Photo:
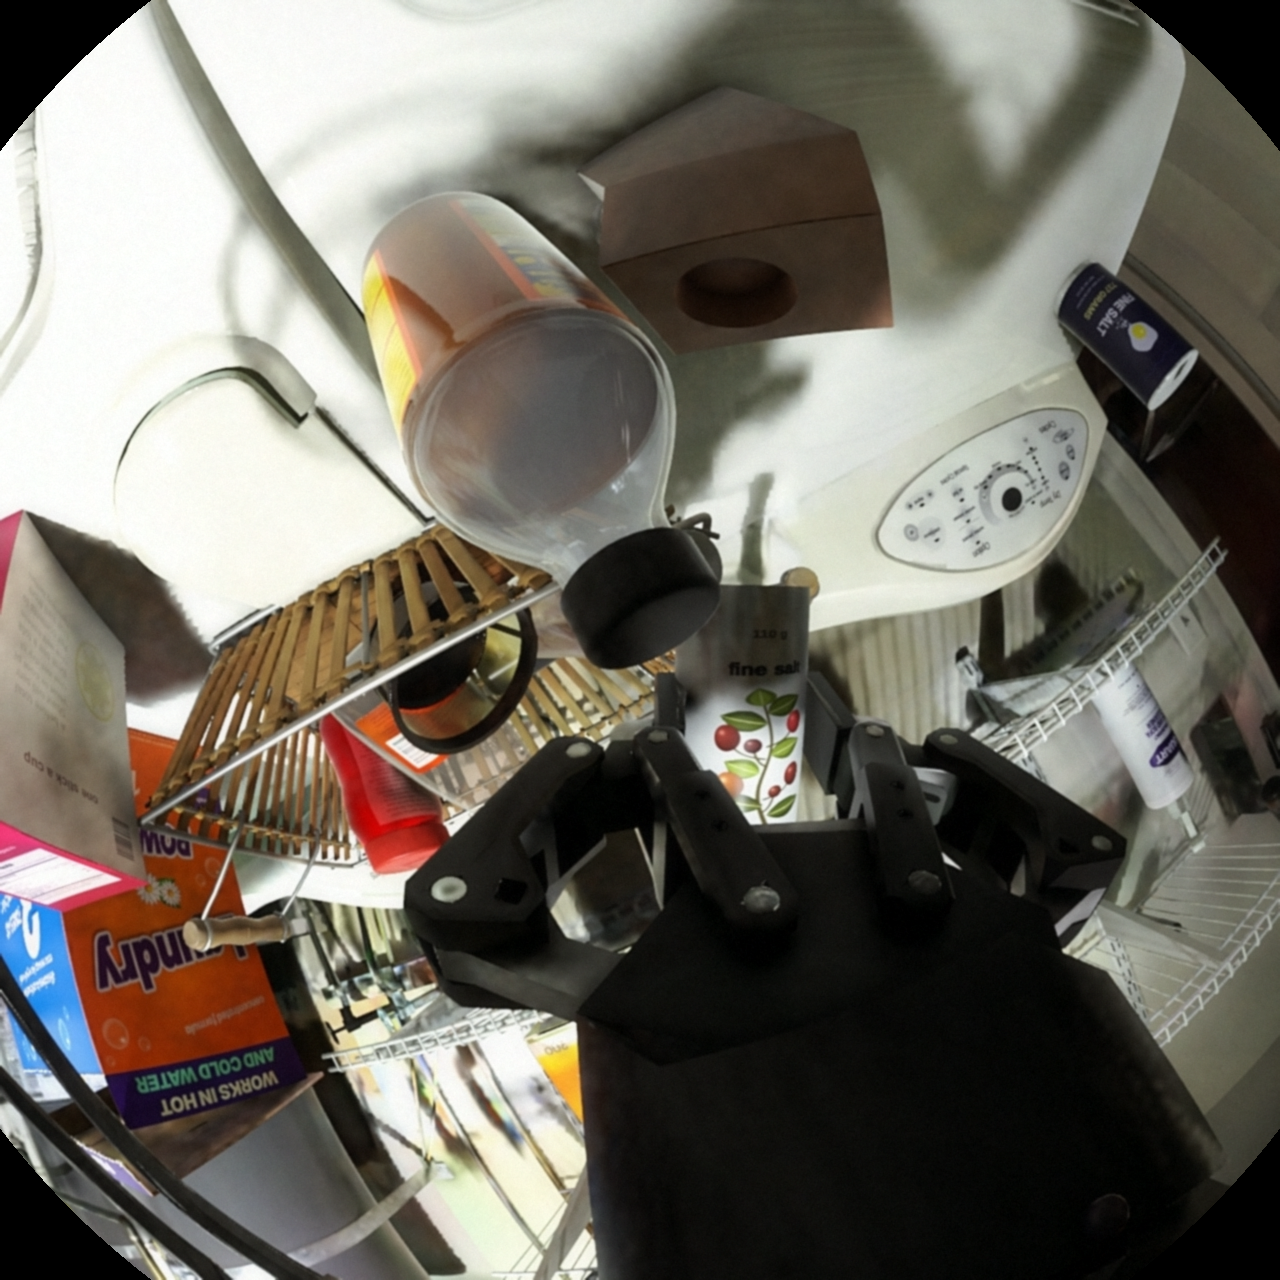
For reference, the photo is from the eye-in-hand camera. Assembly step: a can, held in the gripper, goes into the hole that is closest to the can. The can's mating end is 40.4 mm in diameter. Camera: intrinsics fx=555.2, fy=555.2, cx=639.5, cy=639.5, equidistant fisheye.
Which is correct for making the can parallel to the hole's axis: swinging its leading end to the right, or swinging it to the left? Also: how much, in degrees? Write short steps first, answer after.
Leading end at (743, 584)
50 mm back along its center line: (737, 746)
If it were straight, that would be at (739, 751)
The difference has a component of 2.2 px to the left
At about 3.26 px/mm, that's 2.2 / 3.26 = 0.7 mm
Its back end leans asin(0.7 / 50) = 1° that way, so its leading end points to the right
So: 1 degree left
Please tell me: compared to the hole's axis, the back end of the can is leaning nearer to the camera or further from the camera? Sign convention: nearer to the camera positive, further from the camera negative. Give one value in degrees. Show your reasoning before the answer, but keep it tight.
Leading end at (743, 584)
50 mm back along its center line: (737, 746)
If it were straight, that would be at (739, 751)
The difference has a component of 3.5 px further from the camera
At about 0.54 px/mm, that's 3.5 / 0.54 = 6.5 mm
Its back end leans asin(6.5 / 50) = 7° that way, so its leading end points nearer to the camera
So: -7
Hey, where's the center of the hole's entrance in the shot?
(735, 295)
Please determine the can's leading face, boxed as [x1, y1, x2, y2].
[675, 583, 810, 586]
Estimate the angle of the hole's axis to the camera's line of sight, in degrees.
53
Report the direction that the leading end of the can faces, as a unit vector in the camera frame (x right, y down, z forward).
[0.01, -0.99, -0.10]
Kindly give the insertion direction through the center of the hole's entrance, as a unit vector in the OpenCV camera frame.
[0.02, -1.00, 0.02]
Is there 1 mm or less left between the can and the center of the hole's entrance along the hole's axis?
no
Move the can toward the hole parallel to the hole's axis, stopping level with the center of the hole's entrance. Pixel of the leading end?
(734, 296)
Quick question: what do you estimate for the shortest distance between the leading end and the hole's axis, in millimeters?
0.6
